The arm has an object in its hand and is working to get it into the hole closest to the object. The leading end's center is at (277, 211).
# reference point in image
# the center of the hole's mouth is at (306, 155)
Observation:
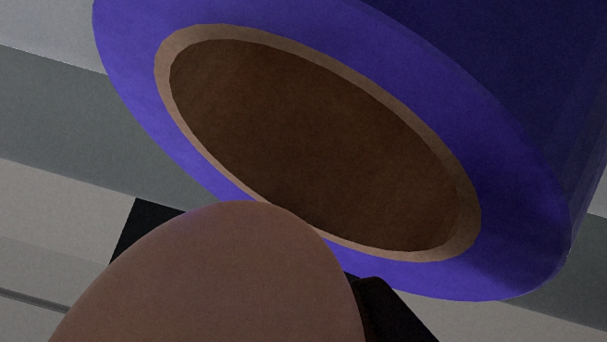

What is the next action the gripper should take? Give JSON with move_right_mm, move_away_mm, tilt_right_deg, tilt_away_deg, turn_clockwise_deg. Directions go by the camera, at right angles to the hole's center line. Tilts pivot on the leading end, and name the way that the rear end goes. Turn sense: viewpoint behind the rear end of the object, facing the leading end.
{"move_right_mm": -0.6, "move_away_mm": -0.6, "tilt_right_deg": -10, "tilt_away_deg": -3, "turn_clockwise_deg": 0}
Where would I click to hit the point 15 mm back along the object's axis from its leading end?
(238, 312)
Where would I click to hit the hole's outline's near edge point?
(351, 82)
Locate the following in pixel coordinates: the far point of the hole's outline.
(275, 206)
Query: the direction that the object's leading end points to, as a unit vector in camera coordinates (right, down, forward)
[0.35, -0.86, 0.37]
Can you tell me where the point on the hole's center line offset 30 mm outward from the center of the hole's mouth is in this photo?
(195, 336)
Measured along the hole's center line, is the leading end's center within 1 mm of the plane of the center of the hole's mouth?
No
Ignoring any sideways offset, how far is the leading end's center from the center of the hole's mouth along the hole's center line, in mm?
9.4 mm
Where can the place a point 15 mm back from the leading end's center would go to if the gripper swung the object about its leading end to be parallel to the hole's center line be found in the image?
(221, 302)
